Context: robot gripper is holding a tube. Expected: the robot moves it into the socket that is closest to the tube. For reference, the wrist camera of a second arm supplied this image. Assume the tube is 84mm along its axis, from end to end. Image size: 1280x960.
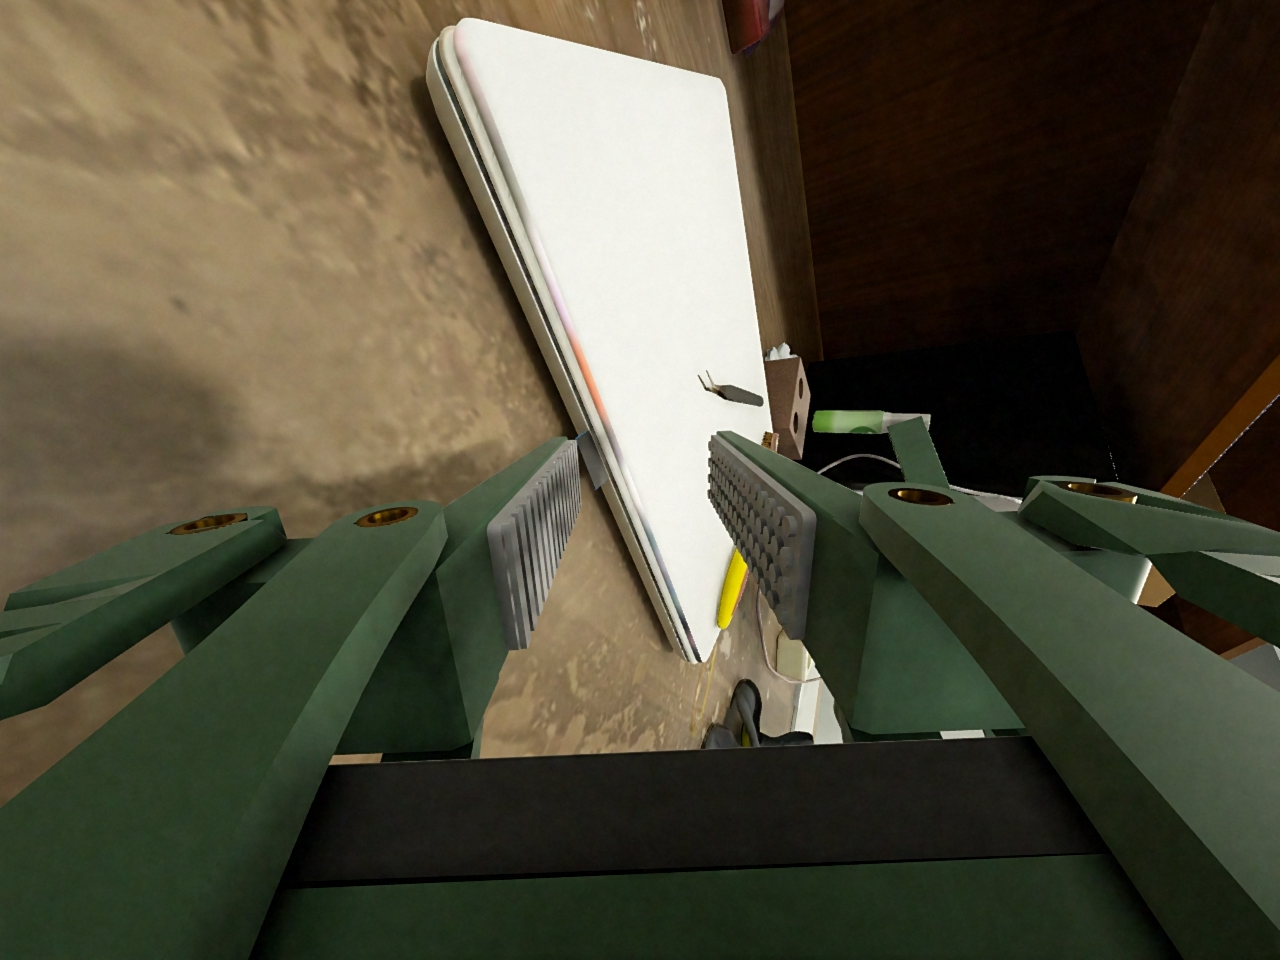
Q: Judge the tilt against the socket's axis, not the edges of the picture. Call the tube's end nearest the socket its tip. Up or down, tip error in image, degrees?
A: Up 4°
